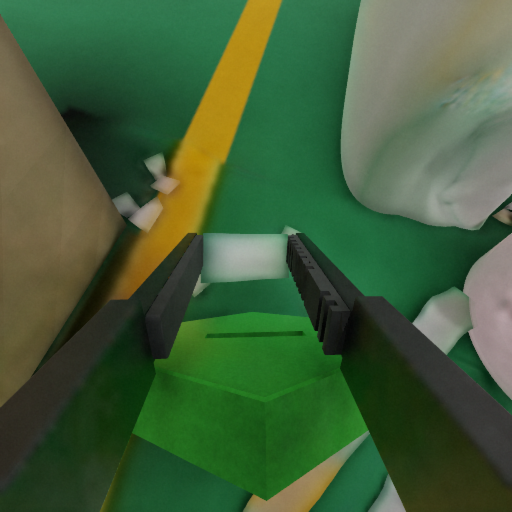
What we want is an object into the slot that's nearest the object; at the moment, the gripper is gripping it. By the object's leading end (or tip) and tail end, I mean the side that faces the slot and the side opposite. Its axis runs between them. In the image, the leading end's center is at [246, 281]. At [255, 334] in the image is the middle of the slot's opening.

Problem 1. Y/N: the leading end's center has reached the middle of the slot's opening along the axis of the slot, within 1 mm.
no

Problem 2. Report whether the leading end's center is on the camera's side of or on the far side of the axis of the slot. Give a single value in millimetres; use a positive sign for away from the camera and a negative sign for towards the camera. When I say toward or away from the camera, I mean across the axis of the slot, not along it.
2

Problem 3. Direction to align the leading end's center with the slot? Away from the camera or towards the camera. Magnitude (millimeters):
towards, 2 mm

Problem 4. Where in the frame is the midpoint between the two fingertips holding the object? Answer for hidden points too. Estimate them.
[246, 247]

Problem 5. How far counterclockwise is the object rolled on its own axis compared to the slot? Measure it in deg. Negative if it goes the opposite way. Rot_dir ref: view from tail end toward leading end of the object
9.4

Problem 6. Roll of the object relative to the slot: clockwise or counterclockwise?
counterclockwise

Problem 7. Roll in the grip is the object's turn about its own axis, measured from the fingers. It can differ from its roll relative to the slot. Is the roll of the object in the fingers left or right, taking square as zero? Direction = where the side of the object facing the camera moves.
right

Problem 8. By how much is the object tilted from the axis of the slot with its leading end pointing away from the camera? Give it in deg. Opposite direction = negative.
-1.4

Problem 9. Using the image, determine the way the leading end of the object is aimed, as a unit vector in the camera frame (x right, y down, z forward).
[0.02, 1.00, -0.06]

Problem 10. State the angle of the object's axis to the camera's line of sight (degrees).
86.9°
